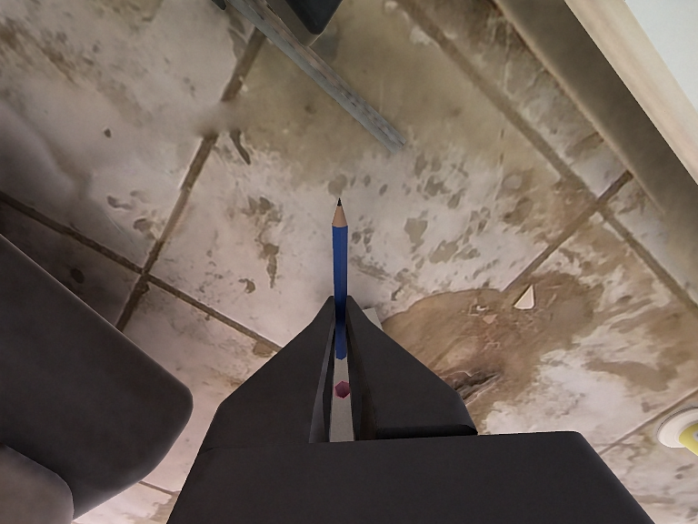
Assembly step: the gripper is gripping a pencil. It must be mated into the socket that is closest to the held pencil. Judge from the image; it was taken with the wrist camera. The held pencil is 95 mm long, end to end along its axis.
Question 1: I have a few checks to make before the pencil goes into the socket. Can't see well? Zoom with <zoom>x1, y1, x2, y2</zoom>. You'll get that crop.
<zoom>280, 290, 390, 400</zoom>
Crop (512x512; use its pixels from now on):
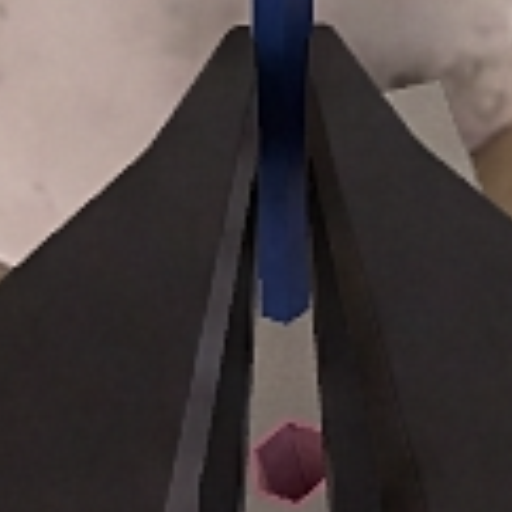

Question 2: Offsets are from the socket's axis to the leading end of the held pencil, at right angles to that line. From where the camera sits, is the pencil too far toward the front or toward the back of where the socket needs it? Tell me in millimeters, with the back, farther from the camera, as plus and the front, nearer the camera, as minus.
+1.2 mm

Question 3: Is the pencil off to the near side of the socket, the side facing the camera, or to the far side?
far

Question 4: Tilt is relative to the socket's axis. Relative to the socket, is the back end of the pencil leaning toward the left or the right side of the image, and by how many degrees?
Toward the right side, 10.0 degrees

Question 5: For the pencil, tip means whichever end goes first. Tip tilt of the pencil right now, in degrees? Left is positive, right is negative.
+10.0°
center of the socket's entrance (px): (292,461)
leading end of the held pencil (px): (283,300)
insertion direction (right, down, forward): [0.15, 0.83, 0.54]
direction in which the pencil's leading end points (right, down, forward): [-0.01, 0.87, 0.50]
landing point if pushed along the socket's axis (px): (323,440)
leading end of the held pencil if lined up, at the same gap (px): (248,322)
